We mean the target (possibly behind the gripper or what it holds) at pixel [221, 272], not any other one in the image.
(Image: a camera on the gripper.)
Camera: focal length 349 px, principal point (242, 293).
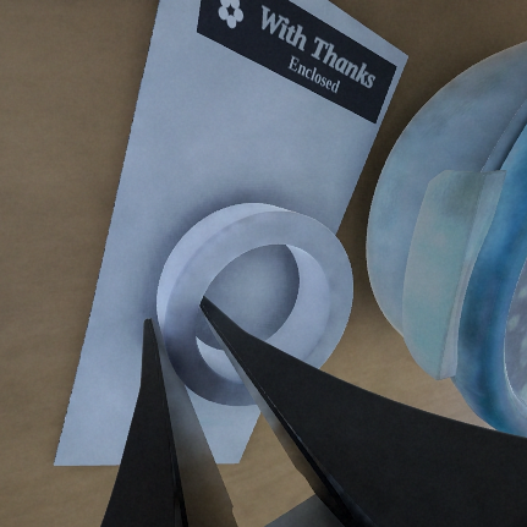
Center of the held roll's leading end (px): (244, 294)
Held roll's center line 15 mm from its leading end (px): (257, 308)
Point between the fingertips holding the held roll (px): (173, 311)
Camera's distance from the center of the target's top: 15.2 cm
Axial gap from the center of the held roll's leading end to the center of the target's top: 0.87 cm
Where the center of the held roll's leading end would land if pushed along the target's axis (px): (237, 287)
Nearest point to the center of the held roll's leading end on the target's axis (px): (227, 278)
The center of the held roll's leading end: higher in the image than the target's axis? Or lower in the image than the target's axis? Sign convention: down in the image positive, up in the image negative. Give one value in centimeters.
0.80
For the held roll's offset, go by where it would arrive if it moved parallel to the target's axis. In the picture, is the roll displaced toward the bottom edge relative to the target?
Yes
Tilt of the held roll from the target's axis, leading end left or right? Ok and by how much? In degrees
1.1° left
